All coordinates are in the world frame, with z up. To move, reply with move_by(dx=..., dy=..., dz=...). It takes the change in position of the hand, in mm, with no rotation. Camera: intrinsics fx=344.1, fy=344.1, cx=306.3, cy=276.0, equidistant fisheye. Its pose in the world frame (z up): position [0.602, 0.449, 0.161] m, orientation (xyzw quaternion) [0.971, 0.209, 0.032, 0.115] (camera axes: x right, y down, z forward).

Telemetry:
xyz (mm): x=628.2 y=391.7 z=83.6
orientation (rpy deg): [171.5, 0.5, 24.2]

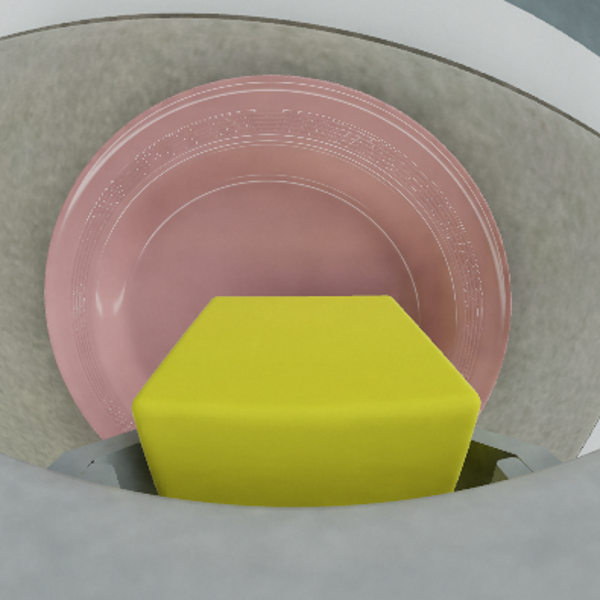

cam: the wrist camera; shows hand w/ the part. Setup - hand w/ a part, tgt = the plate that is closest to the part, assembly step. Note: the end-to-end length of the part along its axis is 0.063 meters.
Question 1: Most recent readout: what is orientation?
[171.5, 0.5, 24.2]
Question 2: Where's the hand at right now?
x=628.2 y=391.7 z=83.6
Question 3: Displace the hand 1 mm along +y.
move_by(dx=0.0, dy=1.0, dz=0.0)
